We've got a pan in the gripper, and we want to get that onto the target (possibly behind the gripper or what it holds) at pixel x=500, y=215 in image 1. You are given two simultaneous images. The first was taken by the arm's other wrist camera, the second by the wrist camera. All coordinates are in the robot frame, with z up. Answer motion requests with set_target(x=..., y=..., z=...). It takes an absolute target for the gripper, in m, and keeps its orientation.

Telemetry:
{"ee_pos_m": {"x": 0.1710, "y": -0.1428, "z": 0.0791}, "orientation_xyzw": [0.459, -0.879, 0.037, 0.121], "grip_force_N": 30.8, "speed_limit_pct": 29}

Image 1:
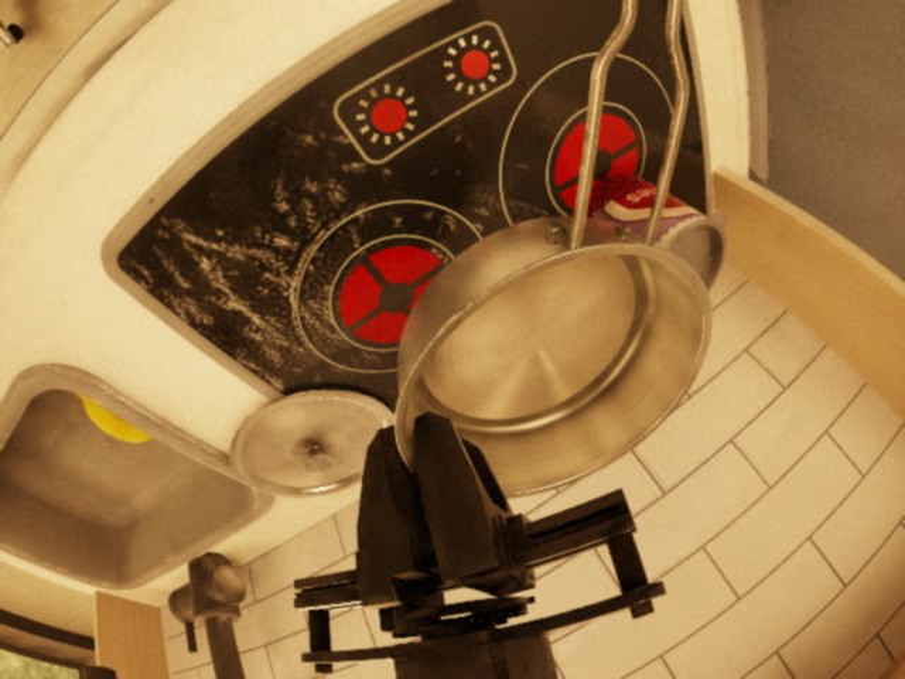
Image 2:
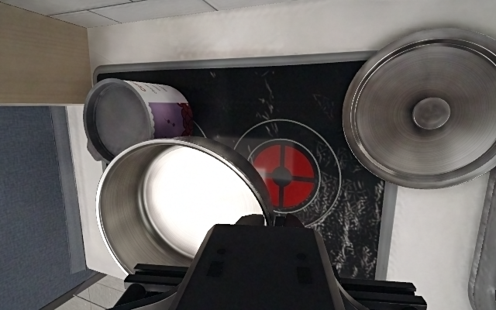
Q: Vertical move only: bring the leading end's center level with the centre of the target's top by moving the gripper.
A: set_target(x=0.1710, y=-0.1428, z=0.0137)
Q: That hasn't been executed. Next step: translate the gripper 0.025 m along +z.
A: set_target(x=0.1710, y=-0.1428, z=0.1041)
